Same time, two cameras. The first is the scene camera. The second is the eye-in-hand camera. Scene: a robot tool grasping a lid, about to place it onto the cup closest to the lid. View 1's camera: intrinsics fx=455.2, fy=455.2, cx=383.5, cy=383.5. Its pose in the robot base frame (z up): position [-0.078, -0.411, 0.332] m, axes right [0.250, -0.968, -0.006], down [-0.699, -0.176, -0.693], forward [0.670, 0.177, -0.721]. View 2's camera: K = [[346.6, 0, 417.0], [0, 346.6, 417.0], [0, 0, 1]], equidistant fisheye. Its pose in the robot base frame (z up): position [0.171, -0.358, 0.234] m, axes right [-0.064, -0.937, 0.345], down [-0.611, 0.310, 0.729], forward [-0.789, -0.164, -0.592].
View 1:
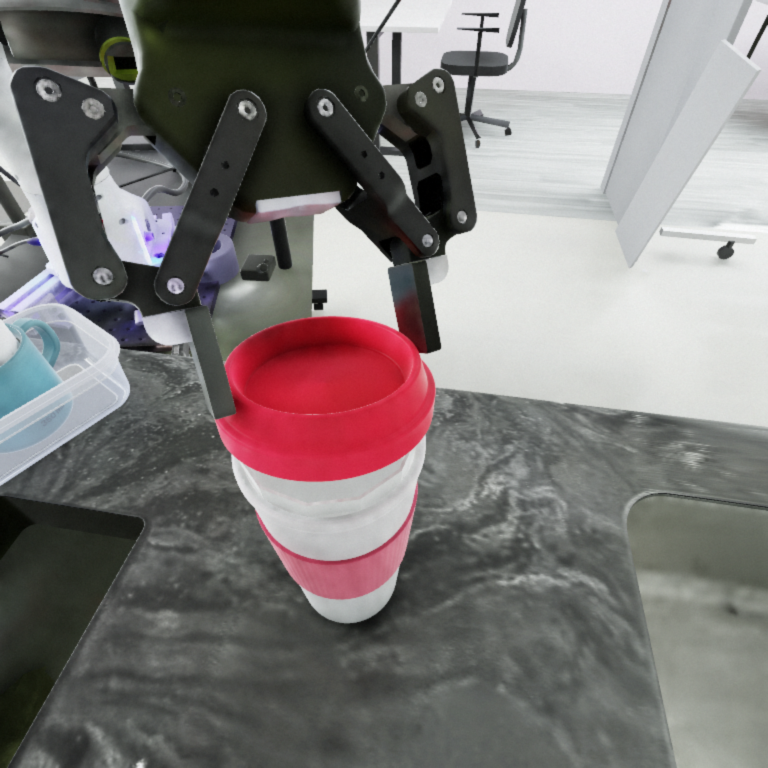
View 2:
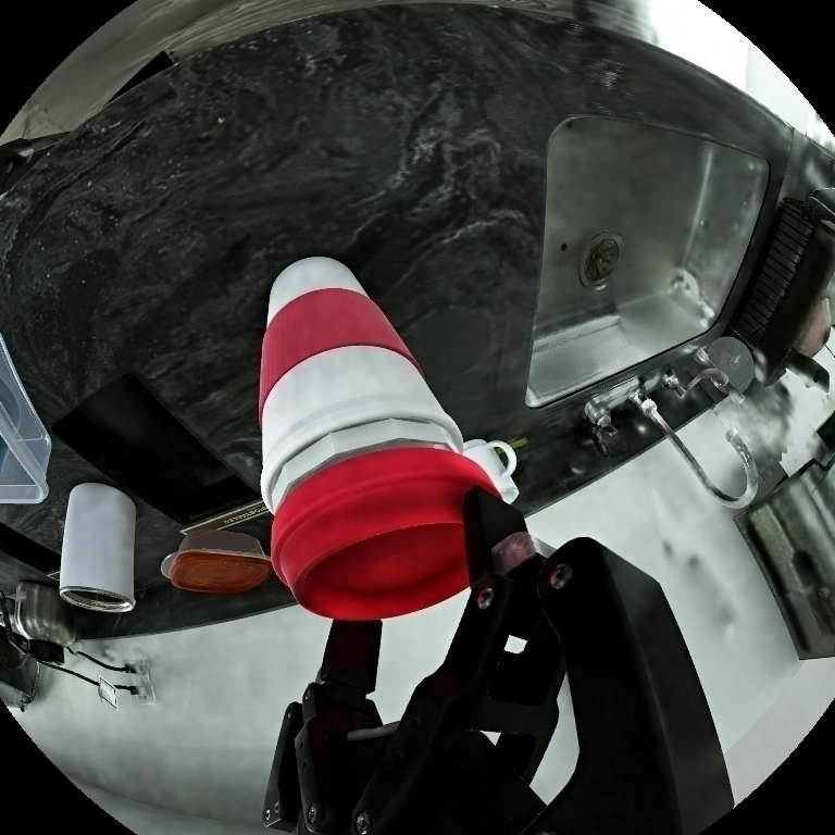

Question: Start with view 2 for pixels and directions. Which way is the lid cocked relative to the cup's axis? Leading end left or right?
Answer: right
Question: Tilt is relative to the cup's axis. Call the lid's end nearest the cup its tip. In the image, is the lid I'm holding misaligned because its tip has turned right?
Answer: Yes
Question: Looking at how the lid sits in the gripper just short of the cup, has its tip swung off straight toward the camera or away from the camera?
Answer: Its tip has swung 11° away from the camera.
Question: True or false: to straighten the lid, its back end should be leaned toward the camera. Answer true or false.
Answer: false
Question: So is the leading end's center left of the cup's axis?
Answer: no
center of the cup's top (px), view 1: (327, 424)
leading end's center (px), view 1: (327, 404)
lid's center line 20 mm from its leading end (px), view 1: (324, 364)
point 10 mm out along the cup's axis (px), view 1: (325, 410)
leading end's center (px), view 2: (387, 531)
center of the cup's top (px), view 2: (373, 501)
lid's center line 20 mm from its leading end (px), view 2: (400, 574)
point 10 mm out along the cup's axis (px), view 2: (380, 522)
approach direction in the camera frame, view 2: [-0.34, -0.73, 0.59]
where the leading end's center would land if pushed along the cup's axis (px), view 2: (376, 500)
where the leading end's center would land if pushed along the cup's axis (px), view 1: (330, 425)
